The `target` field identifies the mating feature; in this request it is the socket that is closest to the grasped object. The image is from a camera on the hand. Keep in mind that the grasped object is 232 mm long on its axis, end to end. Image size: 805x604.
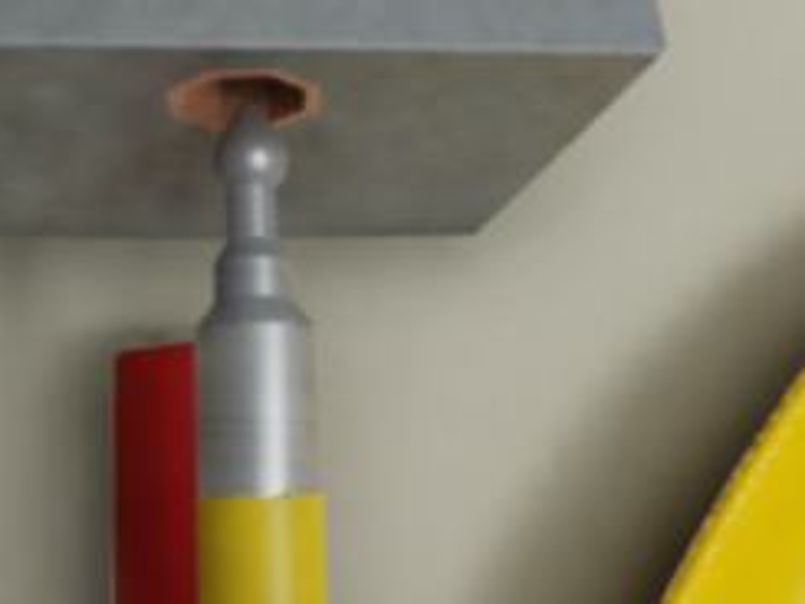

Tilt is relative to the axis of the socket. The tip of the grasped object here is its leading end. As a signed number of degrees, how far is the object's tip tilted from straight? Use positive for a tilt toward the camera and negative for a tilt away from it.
+3°
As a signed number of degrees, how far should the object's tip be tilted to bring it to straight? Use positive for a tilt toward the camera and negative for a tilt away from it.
-3°
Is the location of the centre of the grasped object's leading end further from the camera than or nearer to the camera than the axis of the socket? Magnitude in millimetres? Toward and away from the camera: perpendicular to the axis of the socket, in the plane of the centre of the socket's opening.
Nearer, 0.5 mm
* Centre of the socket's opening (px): (243, 101)
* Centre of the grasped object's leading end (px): (248, 106)
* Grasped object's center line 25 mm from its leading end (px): (257, 425)
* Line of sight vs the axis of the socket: 67°
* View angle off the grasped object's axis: 71°
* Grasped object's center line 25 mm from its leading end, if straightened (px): (258, 424)
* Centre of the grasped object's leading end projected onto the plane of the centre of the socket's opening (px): (248, 99)
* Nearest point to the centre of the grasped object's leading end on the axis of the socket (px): (244, 109)
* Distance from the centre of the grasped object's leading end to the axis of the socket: 0.6 mm
